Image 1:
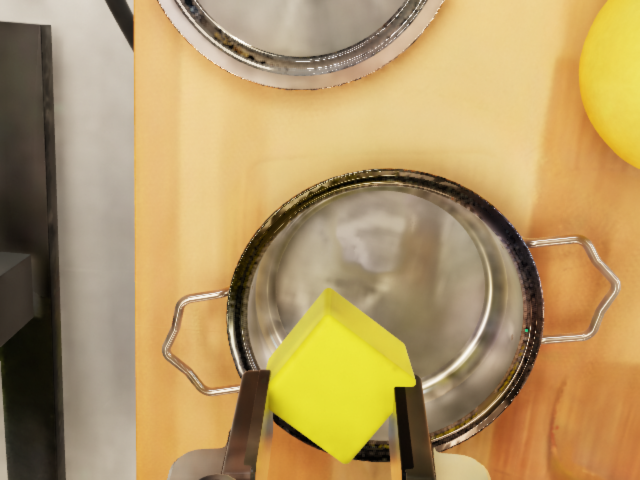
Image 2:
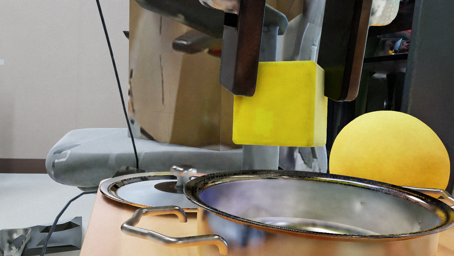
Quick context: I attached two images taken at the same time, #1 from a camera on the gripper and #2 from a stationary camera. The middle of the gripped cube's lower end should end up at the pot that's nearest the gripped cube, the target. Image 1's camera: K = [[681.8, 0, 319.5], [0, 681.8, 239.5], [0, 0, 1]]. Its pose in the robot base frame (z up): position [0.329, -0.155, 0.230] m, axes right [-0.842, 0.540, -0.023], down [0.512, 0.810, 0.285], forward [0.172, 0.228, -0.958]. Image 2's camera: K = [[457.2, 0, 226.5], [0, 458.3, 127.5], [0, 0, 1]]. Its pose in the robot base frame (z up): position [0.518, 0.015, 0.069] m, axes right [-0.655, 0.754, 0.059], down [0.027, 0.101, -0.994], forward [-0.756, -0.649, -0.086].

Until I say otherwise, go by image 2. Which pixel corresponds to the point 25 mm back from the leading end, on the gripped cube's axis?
(283, 78)

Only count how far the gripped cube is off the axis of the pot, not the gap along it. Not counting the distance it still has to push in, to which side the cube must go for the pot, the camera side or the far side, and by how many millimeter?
To the far side, 7.1 mm.

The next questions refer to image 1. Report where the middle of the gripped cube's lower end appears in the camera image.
(336, 352)

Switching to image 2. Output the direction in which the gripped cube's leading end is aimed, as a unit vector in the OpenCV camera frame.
[-0.03, 1.00, -0.01]

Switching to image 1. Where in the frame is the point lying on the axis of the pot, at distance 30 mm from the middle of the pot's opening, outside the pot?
(391, 369)

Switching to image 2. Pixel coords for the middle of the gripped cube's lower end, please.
(281, 145)

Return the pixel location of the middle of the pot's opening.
(313, 193)

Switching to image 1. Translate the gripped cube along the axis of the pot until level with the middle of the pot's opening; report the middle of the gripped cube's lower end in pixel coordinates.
(336, 326)

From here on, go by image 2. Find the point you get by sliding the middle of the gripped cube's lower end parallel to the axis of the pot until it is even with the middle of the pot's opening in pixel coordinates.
(277, 194)

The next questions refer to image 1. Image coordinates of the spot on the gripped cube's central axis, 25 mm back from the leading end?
(336, 386)

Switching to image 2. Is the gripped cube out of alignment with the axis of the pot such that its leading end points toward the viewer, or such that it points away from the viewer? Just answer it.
Toward

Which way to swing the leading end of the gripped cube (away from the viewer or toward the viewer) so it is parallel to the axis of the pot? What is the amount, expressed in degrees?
Away, 5.4 deg

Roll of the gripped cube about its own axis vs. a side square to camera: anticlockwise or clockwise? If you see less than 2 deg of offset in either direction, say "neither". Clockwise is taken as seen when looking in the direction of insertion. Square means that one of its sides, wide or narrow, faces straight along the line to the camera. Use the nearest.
Clockwise

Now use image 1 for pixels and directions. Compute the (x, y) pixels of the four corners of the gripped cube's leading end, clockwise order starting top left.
(327, 284), (407, 344), (344, 418), (266, 360)

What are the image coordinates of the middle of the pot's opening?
(384, 325)

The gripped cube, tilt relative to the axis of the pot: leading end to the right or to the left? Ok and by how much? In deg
Left, 0.8 deg

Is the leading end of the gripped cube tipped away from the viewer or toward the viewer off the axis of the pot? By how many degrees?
Away, 5.9 deg

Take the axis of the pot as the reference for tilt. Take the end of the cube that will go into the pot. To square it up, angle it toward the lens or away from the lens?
Toward the lens
